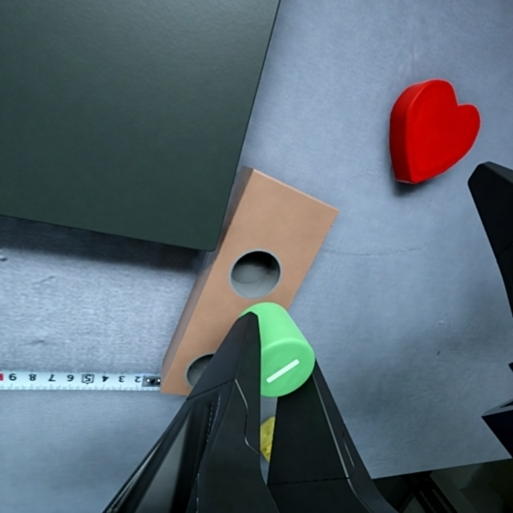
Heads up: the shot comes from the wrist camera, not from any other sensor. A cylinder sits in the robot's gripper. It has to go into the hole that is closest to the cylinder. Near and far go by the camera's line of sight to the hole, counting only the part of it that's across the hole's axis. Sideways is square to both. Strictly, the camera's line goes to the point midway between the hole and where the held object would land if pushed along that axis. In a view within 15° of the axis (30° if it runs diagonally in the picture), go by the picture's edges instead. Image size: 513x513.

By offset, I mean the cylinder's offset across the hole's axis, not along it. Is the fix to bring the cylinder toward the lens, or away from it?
Toward the lens, 9.5 mm.

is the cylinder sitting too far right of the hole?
no
